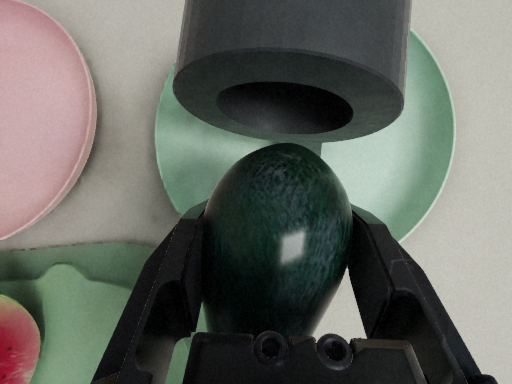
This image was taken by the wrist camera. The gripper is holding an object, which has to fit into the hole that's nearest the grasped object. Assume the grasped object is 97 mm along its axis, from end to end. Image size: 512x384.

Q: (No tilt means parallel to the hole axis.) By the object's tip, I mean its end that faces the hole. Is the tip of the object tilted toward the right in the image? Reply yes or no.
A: yes
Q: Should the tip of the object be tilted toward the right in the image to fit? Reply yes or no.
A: no
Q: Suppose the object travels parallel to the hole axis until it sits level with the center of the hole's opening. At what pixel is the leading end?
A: (298, 109)
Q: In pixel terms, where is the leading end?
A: (294, 144)
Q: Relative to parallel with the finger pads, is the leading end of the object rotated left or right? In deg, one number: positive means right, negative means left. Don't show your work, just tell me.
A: 11
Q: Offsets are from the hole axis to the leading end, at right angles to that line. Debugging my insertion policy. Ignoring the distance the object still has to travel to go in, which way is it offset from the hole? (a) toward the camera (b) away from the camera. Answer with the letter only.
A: a
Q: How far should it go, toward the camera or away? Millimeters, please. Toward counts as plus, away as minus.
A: -6.4 mm
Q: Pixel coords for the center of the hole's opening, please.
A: (283, 113)
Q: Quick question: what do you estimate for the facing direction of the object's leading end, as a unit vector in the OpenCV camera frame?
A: [0.22, -0.97, 0.08]
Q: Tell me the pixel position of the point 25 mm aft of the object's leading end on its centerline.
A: (281, 205)
